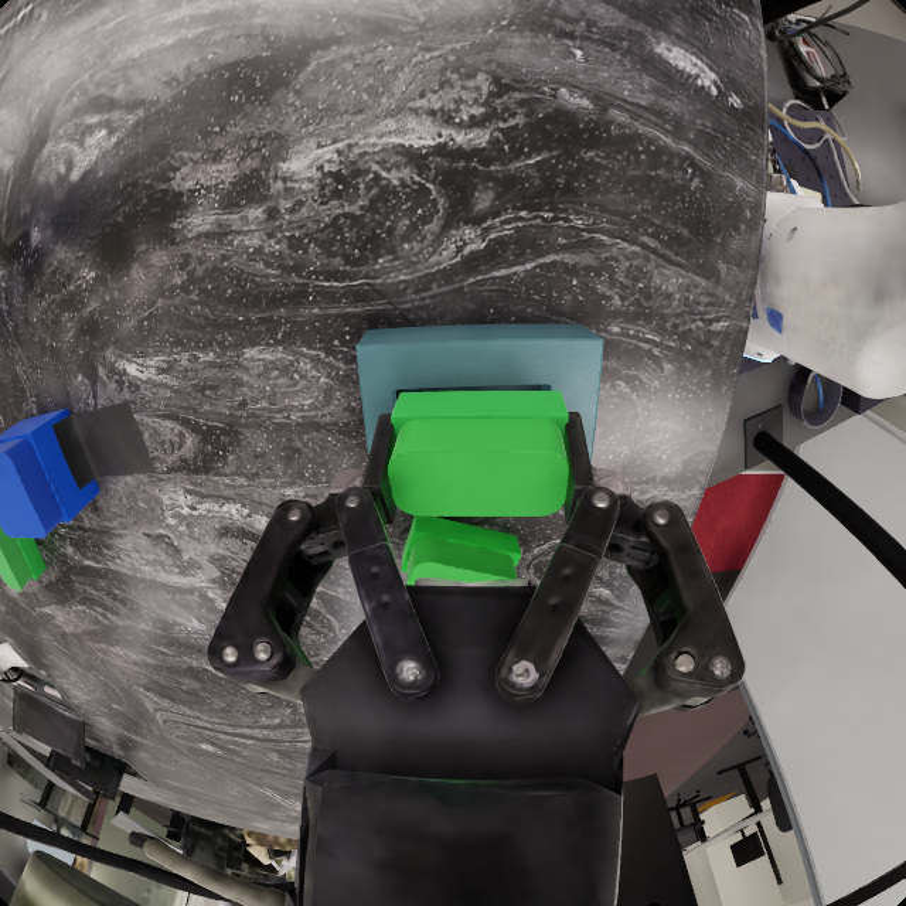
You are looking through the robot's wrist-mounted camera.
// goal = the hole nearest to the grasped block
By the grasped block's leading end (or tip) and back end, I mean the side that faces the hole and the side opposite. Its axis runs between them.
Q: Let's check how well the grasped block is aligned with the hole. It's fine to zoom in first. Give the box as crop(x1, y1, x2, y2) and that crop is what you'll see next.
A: crop(290, 260, 620, 590)
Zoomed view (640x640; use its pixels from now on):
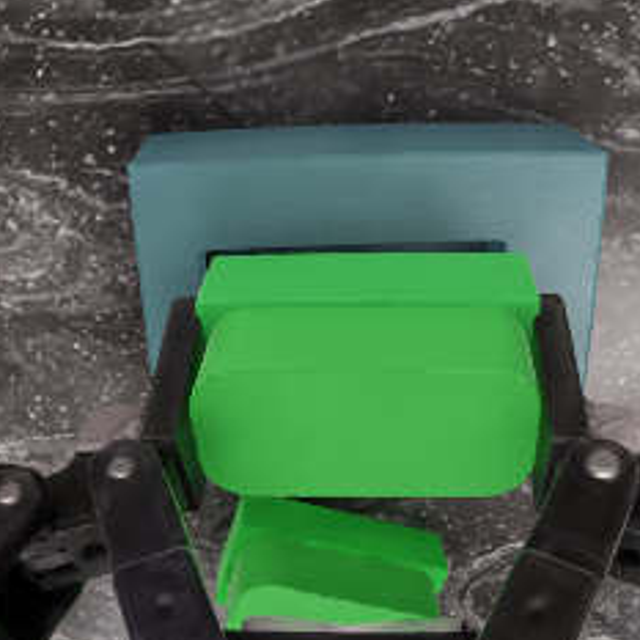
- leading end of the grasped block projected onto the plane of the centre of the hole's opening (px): (365, 300)
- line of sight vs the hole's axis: 24°
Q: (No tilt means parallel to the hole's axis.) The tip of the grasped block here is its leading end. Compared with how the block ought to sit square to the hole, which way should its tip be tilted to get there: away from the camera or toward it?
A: Away from the camera
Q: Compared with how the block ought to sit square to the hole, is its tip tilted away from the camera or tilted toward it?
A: Toward it
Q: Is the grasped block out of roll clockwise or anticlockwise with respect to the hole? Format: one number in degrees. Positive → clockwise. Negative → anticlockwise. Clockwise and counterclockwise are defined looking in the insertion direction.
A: -1
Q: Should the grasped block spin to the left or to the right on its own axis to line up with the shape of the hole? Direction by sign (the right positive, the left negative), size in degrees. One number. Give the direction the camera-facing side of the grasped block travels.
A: 1
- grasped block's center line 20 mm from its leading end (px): (367, 375)
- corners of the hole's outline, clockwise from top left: (196, 251), (507, 240), (497, 383), (209, 396)
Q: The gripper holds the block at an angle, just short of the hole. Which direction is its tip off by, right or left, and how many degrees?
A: Right, 8 degrees
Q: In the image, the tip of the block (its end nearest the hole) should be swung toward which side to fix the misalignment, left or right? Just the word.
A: left
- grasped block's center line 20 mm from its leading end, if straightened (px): (380, 362)
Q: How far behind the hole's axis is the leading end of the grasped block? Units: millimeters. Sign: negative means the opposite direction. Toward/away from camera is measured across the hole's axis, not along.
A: -4
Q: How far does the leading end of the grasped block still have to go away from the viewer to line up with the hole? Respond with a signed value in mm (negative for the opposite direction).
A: 4
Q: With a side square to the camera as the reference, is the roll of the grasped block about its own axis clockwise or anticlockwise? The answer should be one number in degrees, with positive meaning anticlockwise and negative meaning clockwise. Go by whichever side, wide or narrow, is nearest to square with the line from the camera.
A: 3
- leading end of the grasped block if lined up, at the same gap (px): (358, 340)
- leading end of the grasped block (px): (370, 319)
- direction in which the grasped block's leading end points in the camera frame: [0.08, -0.57, 0.82]
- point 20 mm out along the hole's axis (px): (362, 359)
